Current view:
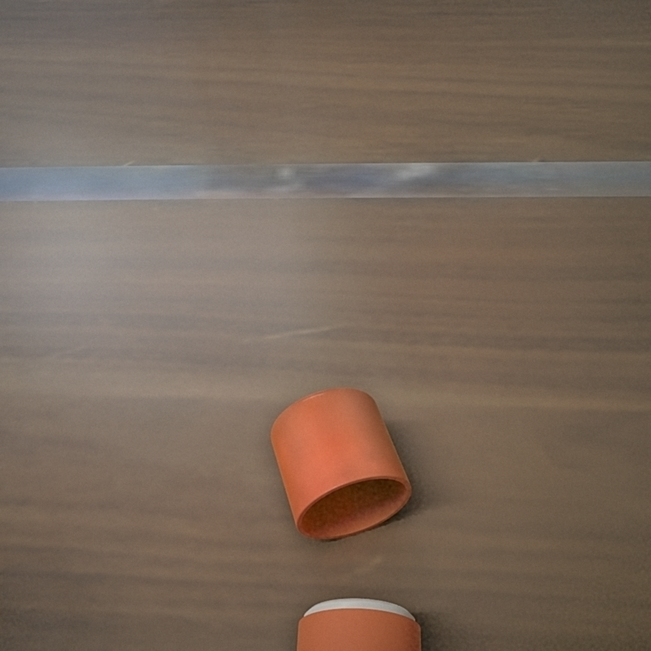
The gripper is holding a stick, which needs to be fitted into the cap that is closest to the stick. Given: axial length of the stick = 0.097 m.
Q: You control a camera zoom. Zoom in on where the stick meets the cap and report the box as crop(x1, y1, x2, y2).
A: crop(170, 351, 470, 651)
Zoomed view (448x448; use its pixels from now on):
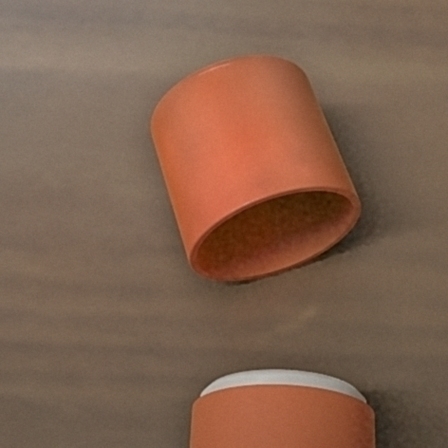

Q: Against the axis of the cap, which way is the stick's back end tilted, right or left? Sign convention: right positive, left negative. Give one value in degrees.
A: -20

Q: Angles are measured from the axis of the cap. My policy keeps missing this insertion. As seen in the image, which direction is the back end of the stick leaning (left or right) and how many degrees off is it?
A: Left, 20 degrees

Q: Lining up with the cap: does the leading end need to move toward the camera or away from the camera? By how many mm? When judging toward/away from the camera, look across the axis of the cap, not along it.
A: 1 mm away

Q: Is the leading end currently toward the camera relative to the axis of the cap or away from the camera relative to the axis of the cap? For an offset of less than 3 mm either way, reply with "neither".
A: neither

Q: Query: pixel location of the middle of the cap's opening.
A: [276, 236]

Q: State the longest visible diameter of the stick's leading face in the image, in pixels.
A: 165

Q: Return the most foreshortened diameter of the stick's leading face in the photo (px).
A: 51

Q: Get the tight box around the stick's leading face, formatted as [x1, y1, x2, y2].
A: [201, 367, 366, 418]

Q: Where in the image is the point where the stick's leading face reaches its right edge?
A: [366, 394]

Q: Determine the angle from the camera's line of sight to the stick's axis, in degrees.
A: 73

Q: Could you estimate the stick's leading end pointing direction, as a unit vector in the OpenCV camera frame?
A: [0.05, -0.79, 0.61]

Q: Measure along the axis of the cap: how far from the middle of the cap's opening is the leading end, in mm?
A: 23 mm

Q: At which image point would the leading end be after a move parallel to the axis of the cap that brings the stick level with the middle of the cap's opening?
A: [235, 247]
